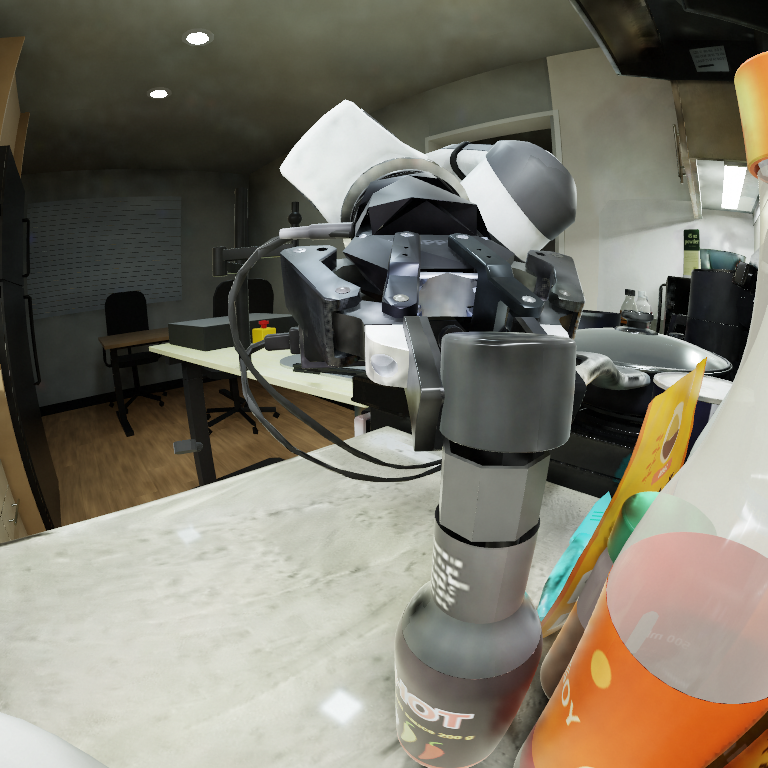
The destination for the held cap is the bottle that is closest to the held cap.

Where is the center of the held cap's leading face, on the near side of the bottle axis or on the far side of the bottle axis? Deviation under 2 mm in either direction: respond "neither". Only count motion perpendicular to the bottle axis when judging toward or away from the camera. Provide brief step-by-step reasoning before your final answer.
Leading end at (504, 431), bottle at (495, 445)
Gap along the axis ≈ 3.4 mm
Pushed straight on, it lands at (502, 443)
Its miss has a component of 2.3 px to the far side
Scale that way ≈ 1.5 px/mm
Offset = 2.3 / 1.5 = 1.5 mm
Answer: neither

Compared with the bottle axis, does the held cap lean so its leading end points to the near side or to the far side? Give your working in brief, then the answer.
If it were straight, the held cap would be seen about 69° from end-on
It's seen about 73° from end-on
Its top leans 73 - 69 = 4° to the far side, so its leading end points to the near side
Answer: near side

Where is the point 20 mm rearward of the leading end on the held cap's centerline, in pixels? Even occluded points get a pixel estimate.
(508, 353)

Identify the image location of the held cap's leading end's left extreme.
(439, 426)

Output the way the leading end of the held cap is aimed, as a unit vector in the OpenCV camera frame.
[0.01, 0.98, 0.19]

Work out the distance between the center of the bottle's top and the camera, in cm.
10.2 cm

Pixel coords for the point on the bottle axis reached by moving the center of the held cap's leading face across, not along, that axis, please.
(496, 432)
